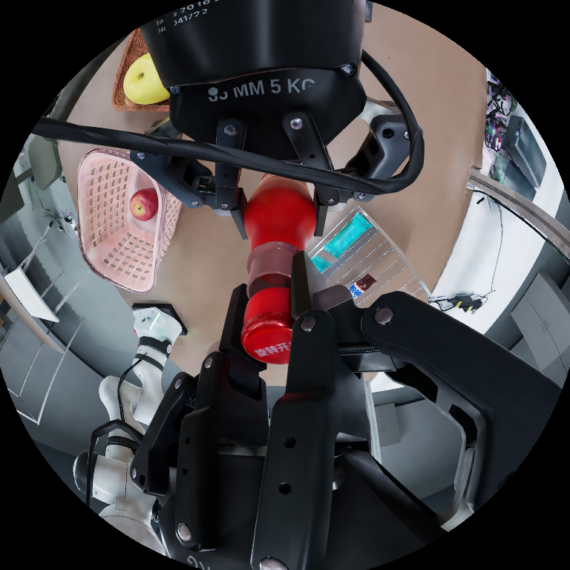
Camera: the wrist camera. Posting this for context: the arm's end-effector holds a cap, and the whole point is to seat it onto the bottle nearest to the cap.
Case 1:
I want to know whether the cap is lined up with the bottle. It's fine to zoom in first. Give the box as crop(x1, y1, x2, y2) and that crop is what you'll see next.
crop(200, 230, 330, 360)
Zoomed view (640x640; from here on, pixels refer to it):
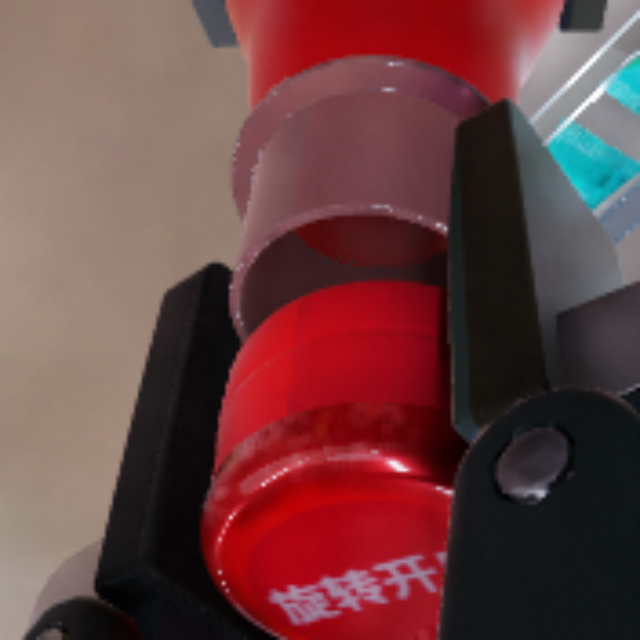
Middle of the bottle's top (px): (367, 316)
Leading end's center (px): (388, 402)
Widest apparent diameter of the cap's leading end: 319 px
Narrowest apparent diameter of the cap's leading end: 227 px
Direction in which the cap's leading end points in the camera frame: [0.01, -0.61, 0.79]
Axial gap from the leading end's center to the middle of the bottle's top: 0.29 cm
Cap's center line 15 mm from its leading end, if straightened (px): (381, 548)
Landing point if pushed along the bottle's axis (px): (389, 378)
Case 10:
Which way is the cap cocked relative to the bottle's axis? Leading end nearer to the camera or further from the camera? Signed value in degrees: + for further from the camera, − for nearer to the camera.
4.6
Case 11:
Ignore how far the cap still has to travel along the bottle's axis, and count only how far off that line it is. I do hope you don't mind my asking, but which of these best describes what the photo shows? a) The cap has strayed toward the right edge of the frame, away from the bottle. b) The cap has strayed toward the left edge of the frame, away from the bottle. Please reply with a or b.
a
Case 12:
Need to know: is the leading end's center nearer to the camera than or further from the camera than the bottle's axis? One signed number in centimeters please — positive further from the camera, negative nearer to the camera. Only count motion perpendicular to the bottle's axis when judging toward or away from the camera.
0.76
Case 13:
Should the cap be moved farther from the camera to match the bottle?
No
